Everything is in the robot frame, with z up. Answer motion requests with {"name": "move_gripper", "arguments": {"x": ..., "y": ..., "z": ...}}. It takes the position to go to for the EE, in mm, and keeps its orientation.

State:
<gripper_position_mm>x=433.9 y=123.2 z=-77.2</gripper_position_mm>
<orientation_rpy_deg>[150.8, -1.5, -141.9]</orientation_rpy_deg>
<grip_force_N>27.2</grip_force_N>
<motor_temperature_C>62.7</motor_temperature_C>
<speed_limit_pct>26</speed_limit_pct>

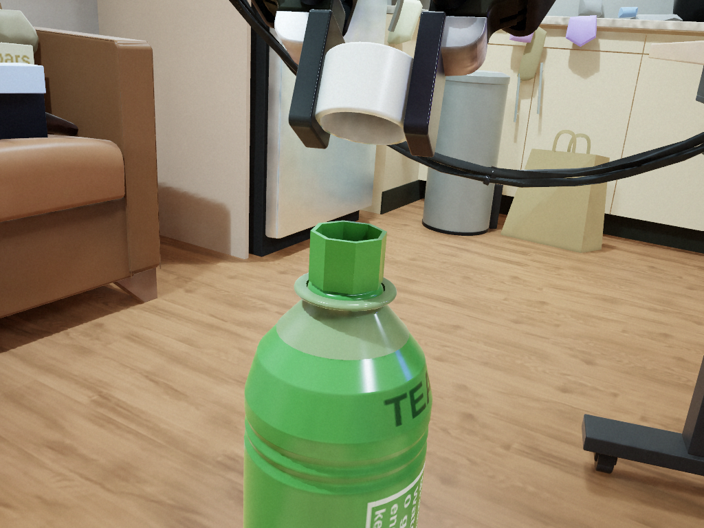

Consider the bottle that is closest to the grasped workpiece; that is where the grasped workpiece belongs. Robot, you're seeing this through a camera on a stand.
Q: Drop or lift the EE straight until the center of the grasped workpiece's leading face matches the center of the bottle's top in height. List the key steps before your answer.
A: Now at x=433.9 y=123.2 z=-77.2
Move by x=0.0 y=0.0 z=-32.4
x: 433.9 + 0.0 = 433.9
y: 123.2 + 0.0 = 123.2
z: -77.2 - 32.4 = -109.6
Answer: {"name": "move_gripper", "arguments": {"x": 433.9, "y": 123.2, "z": -109.6}}
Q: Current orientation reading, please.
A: [150.8, -1.5, -141.9]
